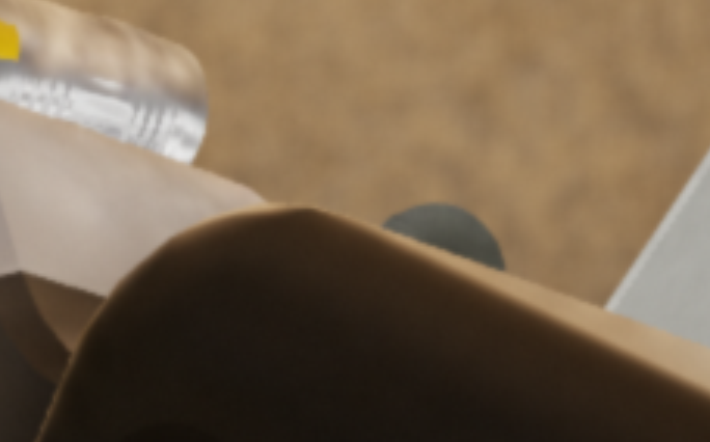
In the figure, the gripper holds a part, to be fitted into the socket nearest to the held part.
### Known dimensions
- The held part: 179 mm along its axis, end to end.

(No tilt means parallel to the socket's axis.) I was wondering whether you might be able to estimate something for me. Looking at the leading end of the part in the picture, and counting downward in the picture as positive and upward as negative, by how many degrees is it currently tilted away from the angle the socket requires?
-7°
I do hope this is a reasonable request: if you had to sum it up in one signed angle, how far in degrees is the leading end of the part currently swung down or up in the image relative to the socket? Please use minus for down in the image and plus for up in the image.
+7°
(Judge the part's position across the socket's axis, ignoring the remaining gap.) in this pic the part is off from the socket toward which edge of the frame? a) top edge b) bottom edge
a
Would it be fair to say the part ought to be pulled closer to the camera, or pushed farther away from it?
pushed
